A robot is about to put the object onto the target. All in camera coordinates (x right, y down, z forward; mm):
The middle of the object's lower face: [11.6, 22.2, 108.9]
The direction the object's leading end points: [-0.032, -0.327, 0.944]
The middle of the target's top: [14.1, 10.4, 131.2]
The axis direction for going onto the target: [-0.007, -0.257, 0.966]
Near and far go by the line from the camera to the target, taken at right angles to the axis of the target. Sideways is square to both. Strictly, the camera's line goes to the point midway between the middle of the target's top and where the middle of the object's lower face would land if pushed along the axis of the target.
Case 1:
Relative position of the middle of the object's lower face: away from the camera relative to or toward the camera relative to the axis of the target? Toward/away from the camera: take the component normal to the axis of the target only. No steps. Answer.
Away

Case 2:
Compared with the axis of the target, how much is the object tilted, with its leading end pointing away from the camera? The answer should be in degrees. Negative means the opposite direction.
-4

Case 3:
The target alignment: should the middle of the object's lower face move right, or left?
Right
